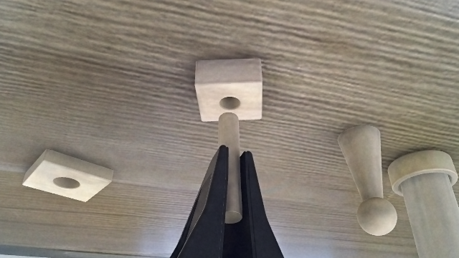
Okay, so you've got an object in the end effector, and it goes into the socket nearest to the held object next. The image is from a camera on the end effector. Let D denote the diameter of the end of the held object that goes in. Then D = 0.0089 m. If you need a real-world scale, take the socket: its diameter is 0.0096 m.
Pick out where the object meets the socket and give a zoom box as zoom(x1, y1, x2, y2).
zoom(130, 40, 300, 210)
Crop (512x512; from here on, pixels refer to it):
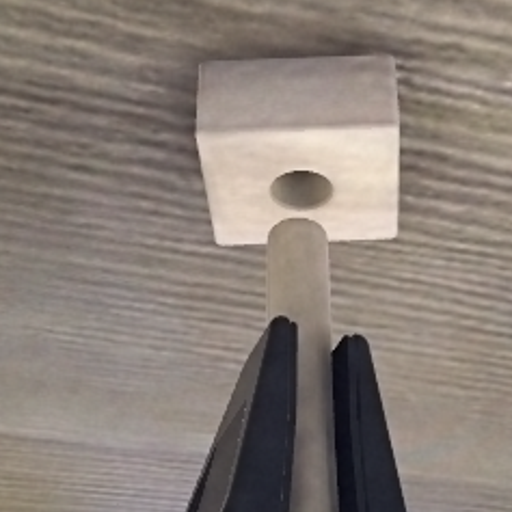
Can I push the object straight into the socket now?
Not yet. Tilt the object's back end 7 degrees to the far side, pivoting on its leading end. Shift the object 0.7 mm right and 6.9 mm to the far side. Then slide it straight in.
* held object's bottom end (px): [297, 236]
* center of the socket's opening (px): [301, 192]
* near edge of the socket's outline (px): [301, 172]
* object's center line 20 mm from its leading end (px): [299, 345]
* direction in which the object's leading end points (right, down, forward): [-0.02, -0.75, 0.66]
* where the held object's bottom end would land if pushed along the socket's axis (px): [296, 164]
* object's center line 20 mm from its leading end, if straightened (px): [298, 355]
